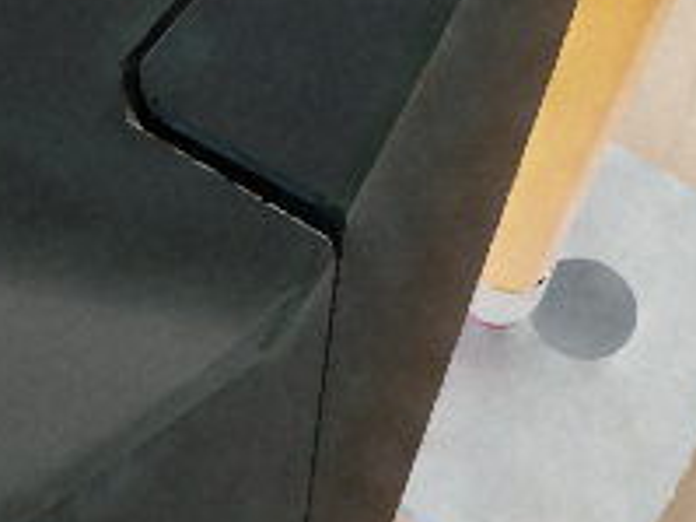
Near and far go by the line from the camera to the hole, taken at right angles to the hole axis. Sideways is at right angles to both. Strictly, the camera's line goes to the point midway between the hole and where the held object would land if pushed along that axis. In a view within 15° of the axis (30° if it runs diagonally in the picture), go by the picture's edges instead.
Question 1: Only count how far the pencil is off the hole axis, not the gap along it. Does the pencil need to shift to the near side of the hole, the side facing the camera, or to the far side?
far
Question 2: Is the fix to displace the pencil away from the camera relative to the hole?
Yes
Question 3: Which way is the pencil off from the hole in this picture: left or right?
left
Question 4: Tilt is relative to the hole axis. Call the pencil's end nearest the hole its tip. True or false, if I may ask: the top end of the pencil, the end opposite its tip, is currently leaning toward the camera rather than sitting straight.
True
